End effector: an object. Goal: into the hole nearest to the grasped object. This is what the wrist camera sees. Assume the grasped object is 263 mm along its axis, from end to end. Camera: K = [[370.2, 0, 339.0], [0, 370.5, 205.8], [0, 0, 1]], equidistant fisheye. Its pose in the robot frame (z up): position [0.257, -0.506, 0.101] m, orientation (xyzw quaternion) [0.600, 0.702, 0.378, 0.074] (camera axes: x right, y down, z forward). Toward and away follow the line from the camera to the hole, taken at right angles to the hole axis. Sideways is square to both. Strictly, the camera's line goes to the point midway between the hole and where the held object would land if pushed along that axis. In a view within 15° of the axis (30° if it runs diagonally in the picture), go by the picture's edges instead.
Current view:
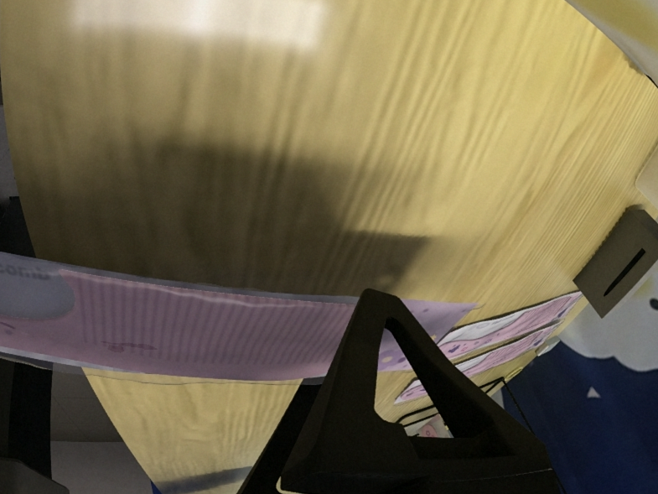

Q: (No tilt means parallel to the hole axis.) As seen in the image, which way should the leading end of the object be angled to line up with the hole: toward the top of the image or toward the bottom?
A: top

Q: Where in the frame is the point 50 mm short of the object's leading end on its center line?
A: [362, 346]

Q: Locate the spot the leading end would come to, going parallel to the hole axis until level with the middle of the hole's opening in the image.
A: [623, 273]

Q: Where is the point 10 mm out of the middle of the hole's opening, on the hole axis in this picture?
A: [619, 275]

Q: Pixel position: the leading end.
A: [445, 339]

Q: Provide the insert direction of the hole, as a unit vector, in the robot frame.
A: [0.00, 1.00, 0.00]

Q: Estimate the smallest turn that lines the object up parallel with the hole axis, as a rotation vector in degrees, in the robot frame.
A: [-4, 0, 9]

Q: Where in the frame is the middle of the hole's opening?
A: [623, 273]

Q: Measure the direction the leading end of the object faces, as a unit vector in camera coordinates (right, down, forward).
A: [0.87, 0.15, 0.48]

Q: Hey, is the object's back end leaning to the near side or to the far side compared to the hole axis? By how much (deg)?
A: near side, 6.5°

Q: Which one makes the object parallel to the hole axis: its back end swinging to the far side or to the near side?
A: far side
